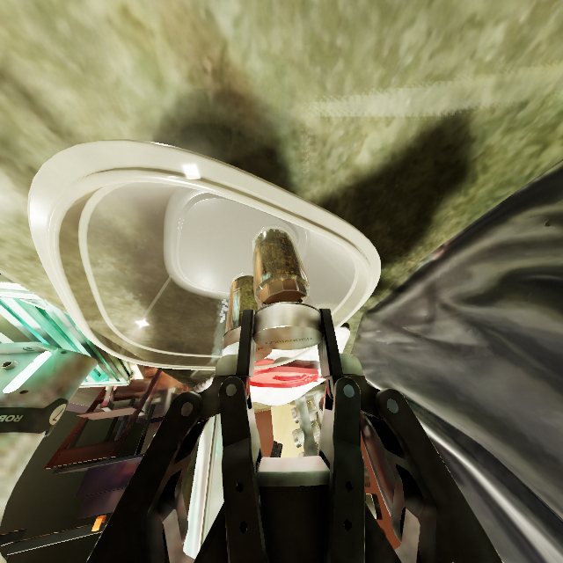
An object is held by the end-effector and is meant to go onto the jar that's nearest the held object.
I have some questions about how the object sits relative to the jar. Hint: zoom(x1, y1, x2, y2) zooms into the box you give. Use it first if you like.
zoom(230, 250, 350, 370)
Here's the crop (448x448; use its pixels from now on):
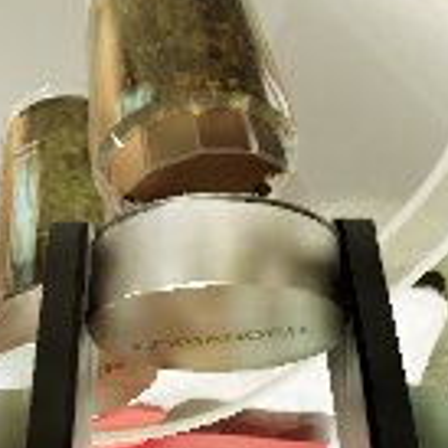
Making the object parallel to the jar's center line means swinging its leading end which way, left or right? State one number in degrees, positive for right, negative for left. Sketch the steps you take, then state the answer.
Leading end at (215, 255)
10 mm back along its center line: (217, 310)
If it were straight, that would be at (225, 306)
The difference has a component of 8.2 px left
At about 5.97 px/mm, that's 8.2 / 5.97 = 1.4 mm
Its tail end leans asin(1.4 / 10) = 8° that way, so its leading end points right
So: -8
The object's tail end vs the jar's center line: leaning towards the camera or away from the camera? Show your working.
If it were straight, the object would be seen about 58° from end-on
It's seen about 65° from end-on
Its tail end leans 65 - 58 = 7° away from the camera, so its leading end points towards the camera
So: away
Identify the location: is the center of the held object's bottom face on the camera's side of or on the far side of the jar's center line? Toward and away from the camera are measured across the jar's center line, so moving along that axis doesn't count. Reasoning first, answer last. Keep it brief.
Leading end at (215, 255), jar at (207, 218)
Gap along the axis ≈ 6.6 mm
Pushed straight on, it lands at (209, 224)
Its miss has a component of 6.7 px away from the camera
Scale that way ≈ 3.19 px/mm
Offset = 6.7 / 3.19 = 2.1 mm
So: far side
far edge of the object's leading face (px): (226, 301)
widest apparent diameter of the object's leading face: 255 px
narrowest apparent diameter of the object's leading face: 111 px
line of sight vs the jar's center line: 54°
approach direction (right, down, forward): [-0.14, -0.70, 0.70]
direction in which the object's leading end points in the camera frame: [-0.02, -0.80, 0.61]
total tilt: 11°
